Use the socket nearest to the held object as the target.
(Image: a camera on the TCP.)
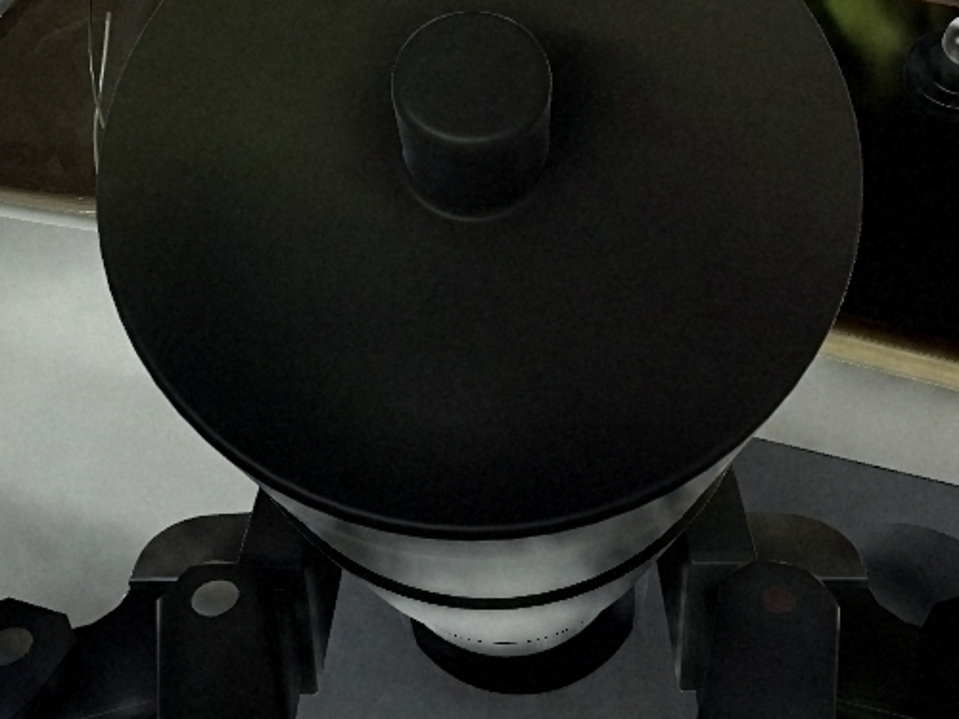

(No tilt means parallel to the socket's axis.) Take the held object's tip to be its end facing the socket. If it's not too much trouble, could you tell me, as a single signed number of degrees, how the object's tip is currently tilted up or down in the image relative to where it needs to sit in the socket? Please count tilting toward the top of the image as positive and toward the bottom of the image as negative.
+6°
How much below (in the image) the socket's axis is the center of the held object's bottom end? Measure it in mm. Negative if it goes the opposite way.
-4.2
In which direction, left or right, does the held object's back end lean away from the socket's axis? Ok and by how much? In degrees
1° right
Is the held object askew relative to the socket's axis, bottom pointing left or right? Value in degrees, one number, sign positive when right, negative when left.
-1
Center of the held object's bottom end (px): [506, 528]
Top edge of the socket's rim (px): [516, 431]
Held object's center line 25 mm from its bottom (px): [504, 506]
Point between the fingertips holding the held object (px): [501, 418]
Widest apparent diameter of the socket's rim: 263 px
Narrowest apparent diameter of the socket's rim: 259 px
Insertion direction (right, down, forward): [0.04, 0.45, 0.89]
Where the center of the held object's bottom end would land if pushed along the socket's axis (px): [506, 533]
